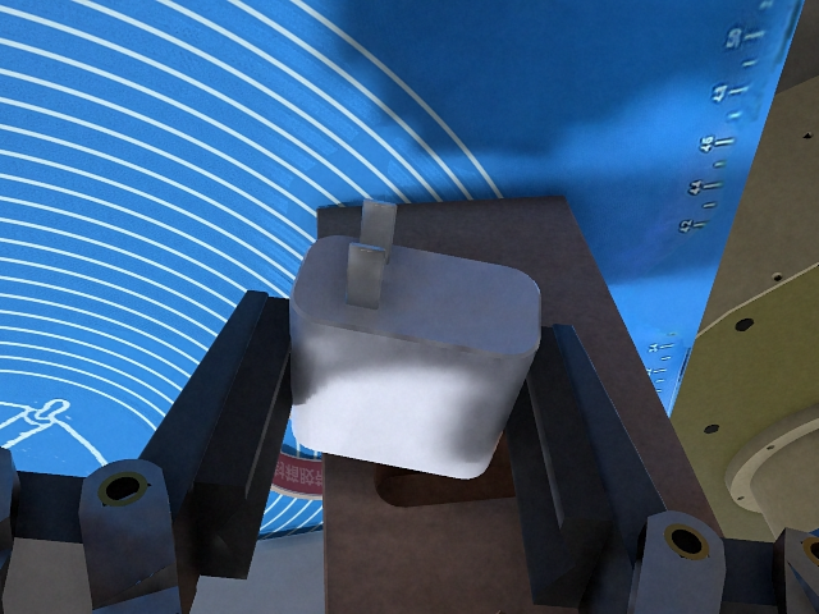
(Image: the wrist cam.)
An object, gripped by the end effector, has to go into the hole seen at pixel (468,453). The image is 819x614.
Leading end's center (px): [395, 419]
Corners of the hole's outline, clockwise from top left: [368, 419], [548, 404], [576, 491], [376, 510]
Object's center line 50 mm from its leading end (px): [423, 273]
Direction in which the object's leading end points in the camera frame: [-0.12, 0.68, 0.72]
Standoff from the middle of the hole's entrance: 11.0 mm
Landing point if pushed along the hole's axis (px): [394, 444]
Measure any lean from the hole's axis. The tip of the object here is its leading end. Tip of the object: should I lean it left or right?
Right.
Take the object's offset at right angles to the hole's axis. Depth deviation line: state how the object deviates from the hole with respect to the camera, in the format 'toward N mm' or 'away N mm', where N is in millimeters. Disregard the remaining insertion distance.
away 0.8 mm
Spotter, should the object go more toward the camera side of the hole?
Yes
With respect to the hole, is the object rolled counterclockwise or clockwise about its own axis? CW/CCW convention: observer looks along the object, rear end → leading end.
Clockwise
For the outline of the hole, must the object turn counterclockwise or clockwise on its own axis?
Counterclockwise
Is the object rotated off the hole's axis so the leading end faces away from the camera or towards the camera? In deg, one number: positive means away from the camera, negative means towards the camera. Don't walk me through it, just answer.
1
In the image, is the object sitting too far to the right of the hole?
No
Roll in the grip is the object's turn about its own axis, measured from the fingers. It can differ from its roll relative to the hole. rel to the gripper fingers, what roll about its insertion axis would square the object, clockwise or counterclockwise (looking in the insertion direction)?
counterclockwise
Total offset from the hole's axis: 18.8 mm
